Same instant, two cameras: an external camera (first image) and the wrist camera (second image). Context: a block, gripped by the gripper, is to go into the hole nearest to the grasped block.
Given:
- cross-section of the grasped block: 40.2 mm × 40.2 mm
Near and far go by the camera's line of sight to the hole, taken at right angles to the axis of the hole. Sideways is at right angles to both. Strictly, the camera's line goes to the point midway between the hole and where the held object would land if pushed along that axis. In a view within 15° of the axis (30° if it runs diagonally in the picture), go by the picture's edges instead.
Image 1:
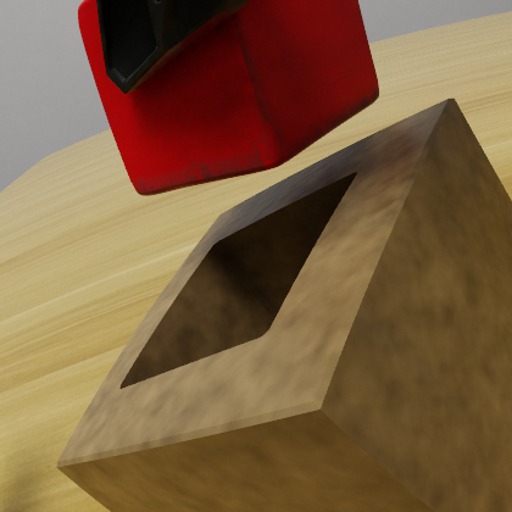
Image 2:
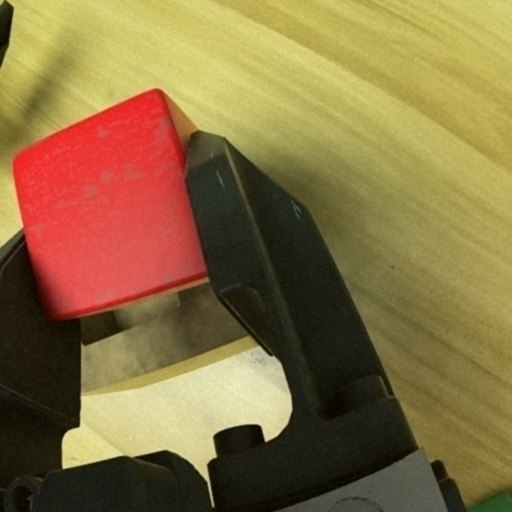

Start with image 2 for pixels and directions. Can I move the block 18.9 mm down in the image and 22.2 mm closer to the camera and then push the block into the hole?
No. That move goes the wrong way. Swing the block's tail end 5° up in the image and 14° farther from the camera, pivoting on its leading end. Twist it 6° counterclockwise, as seen from its tail end. Shift the block 18.9 mm down in the image and 22.2 mm farther from the camera. Then push it straight in.

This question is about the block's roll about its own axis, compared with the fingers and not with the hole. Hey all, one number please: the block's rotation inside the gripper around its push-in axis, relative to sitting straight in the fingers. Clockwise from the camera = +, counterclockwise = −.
5°

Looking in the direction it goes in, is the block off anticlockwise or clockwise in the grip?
clockwise
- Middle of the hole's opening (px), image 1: (233, 277)
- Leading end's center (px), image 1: (260, 145)
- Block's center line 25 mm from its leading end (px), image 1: (224, 26)
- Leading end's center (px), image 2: (163, 222)
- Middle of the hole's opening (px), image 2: (113, 271)
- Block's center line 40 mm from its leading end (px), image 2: (98, 206)
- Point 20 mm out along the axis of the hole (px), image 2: (71, 262)
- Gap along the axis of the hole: 11.1 mm
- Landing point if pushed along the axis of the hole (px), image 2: (182, 230)
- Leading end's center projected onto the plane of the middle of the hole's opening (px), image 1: (290, 189)
